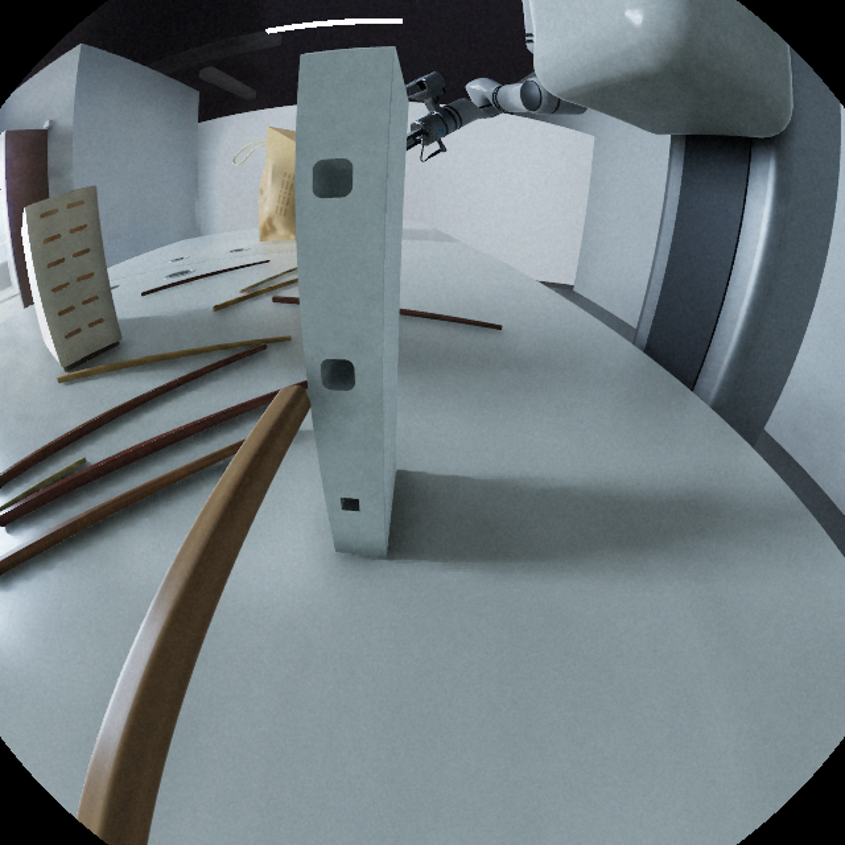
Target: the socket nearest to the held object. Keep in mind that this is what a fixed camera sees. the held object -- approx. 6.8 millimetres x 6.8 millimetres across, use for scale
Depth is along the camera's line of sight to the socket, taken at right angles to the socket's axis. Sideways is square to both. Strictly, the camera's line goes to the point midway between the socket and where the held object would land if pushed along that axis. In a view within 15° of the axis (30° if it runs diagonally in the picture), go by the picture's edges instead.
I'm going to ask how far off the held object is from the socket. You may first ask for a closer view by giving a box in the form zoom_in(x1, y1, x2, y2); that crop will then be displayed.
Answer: zoom_in(230, 320, 390, 480)
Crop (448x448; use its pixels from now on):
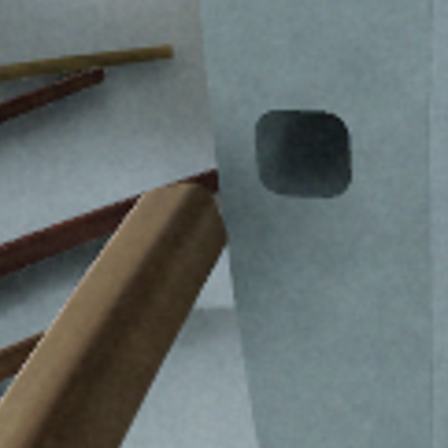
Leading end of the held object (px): [186, 216]
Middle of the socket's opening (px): [302, 154]
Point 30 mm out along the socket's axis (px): [192, 396]
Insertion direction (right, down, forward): [0.02, -0.57, 0.82]
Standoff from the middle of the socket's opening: 3.9 mm
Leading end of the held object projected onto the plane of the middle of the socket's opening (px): [200, 193]
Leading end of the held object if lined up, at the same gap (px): [291, 177]
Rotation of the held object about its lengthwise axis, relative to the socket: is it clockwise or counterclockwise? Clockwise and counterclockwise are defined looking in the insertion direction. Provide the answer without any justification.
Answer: Counterclockwise
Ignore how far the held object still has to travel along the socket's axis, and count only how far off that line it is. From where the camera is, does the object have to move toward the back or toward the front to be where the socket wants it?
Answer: front
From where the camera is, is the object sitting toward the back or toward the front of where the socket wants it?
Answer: back
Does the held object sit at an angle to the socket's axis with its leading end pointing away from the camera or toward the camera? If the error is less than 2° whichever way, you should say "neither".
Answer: neither
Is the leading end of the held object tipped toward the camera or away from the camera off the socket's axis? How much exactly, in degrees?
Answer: Away, 1°
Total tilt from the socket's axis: 1°
